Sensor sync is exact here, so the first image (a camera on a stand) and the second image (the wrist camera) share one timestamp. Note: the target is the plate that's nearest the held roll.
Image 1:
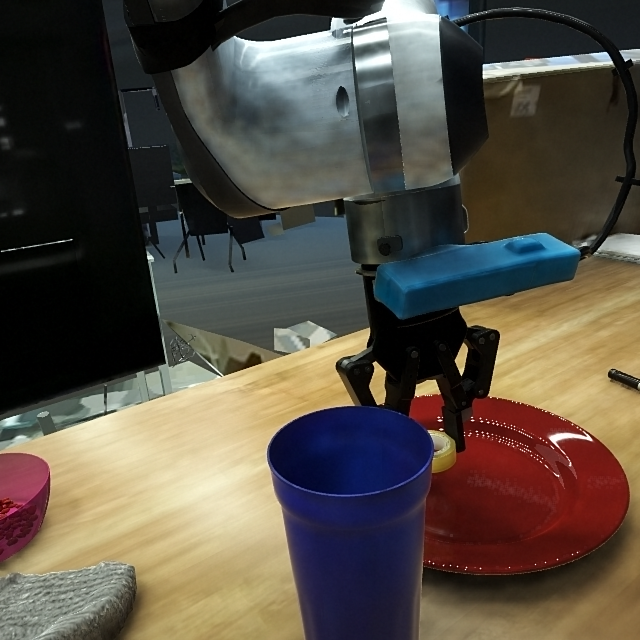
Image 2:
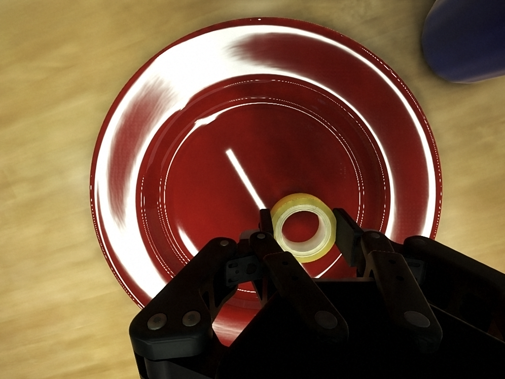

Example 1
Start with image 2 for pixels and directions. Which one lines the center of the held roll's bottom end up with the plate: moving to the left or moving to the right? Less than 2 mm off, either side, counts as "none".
left
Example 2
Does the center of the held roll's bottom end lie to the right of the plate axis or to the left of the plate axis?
right
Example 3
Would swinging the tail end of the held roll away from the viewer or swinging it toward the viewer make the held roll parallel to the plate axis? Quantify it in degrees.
1.5° toward
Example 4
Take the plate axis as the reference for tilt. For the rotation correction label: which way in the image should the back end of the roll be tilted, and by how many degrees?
Left, 2.8°
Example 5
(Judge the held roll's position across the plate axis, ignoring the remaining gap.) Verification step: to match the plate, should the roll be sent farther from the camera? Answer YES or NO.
NO
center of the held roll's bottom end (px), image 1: x=429, y=458
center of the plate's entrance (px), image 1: x=461, y=467
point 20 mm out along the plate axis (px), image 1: x=461, y=447
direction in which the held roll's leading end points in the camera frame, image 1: [0.13, 0.94, 0.32]
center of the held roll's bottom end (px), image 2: x=299, y=223
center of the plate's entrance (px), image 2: x=259, y=210
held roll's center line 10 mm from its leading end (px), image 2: x=301, y=229
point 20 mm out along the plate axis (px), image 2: x=259, y=218
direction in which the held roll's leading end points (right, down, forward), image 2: [0.00, -0.21, 0.98]
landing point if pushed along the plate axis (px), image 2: x=296, y=217
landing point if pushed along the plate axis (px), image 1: x=429, y=471
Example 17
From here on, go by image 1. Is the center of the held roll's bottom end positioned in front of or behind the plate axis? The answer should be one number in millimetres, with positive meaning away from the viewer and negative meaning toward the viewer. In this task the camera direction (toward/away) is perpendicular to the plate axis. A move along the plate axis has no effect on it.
-9.3
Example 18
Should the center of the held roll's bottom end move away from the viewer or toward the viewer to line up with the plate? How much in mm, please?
9.3 mm away
